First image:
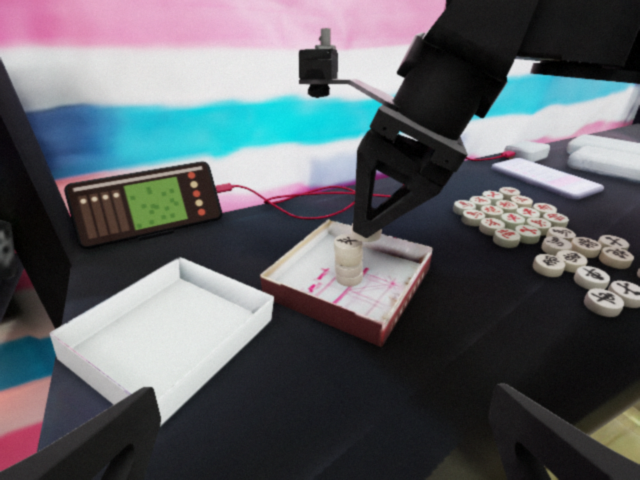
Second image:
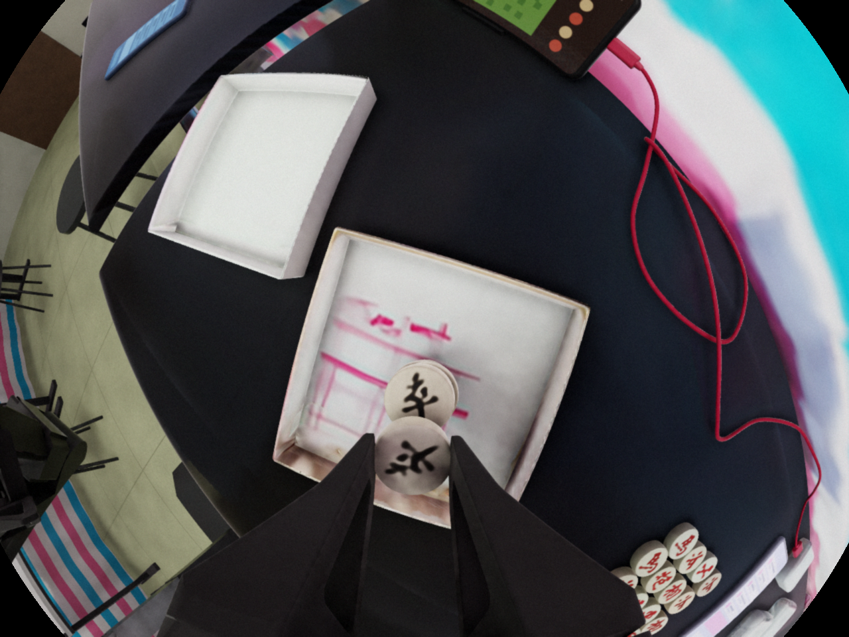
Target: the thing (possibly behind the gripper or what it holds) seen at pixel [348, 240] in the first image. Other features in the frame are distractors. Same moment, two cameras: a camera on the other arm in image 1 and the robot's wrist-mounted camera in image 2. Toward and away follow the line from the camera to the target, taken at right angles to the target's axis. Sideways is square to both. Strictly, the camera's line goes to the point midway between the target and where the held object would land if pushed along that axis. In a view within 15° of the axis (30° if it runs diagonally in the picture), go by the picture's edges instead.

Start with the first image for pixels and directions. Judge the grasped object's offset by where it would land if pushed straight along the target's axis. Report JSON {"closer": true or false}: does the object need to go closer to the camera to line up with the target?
{"closer": false}
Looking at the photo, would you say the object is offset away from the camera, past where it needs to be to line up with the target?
No
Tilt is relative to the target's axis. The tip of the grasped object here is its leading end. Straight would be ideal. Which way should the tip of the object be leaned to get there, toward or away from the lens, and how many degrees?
Away from the lens, 6°
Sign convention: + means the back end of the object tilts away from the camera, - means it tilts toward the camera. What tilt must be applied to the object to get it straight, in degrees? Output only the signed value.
-6
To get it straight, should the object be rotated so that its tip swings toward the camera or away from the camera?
Away from the camera
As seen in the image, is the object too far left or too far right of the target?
Too far right
